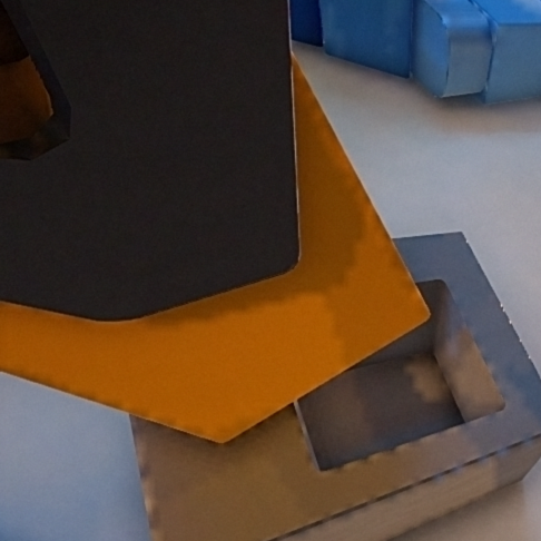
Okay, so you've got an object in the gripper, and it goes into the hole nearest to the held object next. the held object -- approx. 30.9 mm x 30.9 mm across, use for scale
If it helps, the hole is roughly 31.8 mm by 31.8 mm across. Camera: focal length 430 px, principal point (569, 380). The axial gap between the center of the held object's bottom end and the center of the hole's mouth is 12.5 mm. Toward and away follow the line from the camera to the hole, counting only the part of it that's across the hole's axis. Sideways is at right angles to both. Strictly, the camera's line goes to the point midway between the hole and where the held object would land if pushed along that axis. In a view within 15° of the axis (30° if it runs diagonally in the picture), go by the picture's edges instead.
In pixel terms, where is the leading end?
(285, 299)
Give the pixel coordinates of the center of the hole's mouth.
(390, 359)
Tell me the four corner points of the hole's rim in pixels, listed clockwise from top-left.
(262, 306), (443, 278), (507, 408), (316, 474)
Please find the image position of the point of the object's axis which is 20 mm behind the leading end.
(168, 190)
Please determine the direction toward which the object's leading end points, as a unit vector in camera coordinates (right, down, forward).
[-0.03, 0.37, 0.93]
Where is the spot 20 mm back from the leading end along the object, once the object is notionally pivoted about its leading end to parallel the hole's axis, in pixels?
(248, 179)
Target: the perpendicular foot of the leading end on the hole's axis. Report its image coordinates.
(390, 317)
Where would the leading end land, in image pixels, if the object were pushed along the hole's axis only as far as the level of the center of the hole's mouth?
(299, 347)
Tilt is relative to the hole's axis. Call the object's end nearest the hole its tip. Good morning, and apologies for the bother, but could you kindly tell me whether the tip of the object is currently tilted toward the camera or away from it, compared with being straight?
Away
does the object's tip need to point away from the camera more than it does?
no
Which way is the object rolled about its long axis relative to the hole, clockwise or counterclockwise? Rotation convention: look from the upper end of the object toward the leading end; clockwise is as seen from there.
counterclockwise
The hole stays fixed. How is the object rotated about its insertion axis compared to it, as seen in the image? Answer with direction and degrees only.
counterclockwise 10 degrees
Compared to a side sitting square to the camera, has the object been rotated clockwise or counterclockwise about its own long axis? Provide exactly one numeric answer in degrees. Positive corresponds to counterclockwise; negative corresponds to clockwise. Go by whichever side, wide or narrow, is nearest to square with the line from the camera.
-11
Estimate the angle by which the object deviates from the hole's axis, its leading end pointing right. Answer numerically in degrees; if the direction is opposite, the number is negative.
20
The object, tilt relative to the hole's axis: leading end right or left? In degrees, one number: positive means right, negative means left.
20
